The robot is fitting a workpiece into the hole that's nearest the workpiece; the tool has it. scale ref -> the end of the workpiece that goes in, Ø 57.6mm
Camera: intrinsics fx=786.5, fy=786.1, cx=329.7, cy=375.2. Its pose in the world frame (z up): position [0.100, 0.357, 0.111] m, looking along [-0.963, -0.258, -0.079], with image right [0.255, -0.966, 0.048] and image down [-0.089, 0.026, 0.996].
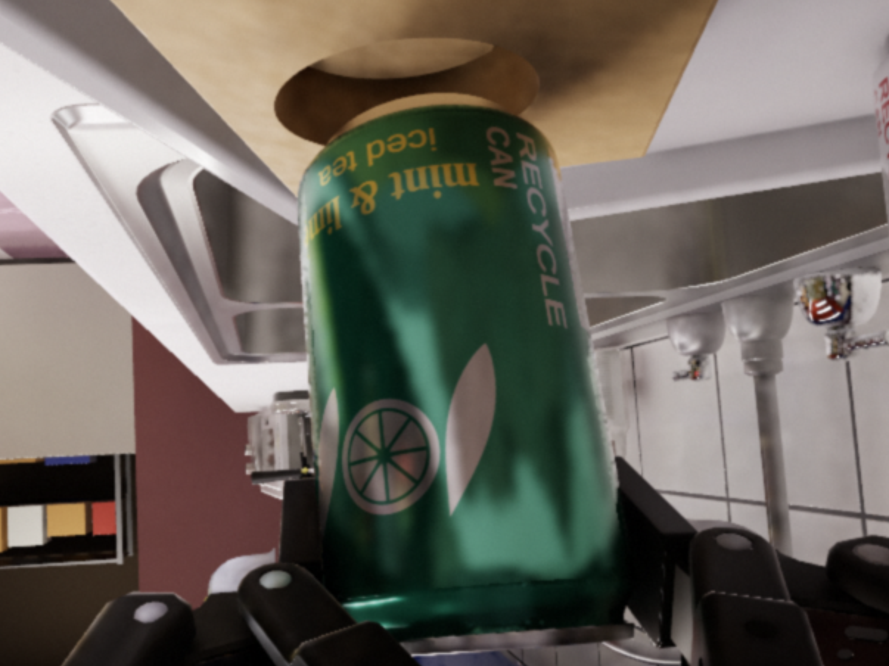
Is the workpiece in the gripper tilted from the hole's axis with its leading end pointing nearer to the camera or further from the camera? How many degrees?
Further, 14°
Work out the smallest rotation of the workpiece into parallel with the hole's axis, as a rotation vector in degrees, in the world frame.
[2, -14, 0]
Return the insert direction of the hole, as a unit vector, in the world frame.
[0.00, 0.00, -1.00]
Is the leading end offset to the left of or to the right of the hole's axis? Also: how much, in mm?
Right, 3.0 mm
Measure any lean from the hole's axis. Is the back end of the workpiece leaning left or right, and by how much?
Right, 3°
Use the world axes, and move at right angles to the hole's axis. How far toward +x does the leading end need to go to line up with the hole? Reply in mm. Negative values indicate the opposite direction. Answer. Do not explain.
-1.0
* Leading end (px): x=421, y=158
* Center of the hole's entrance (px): x=404, y=104
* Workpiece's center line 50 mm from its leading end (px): x=447, y=366
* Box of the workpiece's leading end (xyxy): [318, 89, 526, 212]
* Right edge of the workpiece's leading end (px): x=527, y=144
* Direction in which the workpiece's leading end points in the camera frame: [-0.07, -0.95, 0.32]
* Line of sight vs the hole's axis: 67°
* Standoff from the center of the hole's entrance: 13.0 mm
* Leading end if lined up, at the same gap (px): x=407, y=159
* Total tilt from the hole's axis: 14°
